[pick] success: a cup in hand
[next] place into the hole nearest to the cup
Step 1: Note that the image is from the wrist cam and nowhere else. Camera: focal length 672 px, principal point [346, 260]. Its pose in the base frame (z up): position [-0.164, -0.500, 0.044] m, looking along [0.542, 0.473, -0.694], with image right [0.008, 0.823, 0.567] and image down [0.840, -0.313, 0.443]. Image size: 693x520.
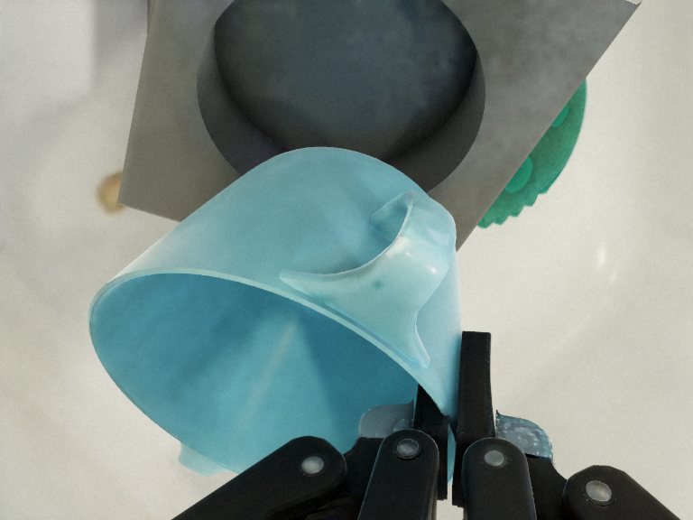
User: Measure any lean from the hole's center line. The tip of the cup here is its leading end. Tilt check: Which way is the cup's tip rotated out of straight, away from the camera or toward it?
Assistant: The tip is rotated 2° toward the camera.
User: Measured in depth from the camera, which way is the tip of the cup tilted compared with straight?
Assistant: Toward the camera
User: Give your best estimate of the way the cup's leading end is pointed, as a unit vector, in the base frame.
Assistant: [-0.24, 0.79, -0.56]
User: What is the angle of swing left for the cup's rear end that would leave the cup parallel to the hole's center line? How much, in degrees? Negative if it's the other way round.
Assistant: -16
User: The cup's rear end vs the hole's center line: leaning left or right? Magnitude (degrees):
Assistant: Left, 16 degrees
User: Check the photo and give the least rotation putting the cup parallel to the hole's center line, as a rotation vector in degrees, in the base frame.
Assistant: [-16, -3, 3]
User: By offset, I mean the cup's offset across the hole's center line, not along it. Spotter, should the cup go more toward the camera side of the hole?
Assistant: Yes
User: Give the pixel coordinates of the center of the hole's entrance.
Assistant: [340, 107]
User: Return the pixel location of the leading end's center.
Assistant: [350, 231]
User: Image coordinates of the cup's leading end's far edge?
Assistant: [345, 296]
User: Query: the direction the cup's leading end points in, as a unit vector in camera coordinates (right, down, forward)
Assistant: [0.33, -0.70, 0.64]
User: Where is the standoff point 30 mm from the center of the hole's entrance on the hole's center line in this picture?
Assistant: [334, 174]
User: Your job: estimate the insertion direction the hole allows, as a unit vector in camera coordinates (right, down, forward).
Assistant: [0.05, -0.72, 0.69]
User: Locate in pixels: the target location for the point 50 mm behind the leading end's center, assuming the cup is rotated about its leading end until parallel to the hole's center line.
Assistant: [342, 366]
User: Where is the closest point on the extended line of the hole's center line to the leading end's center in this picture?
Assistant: [338, 137]
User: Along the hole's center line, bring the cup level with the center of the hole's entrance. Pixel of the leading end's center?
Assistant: [352, 200]
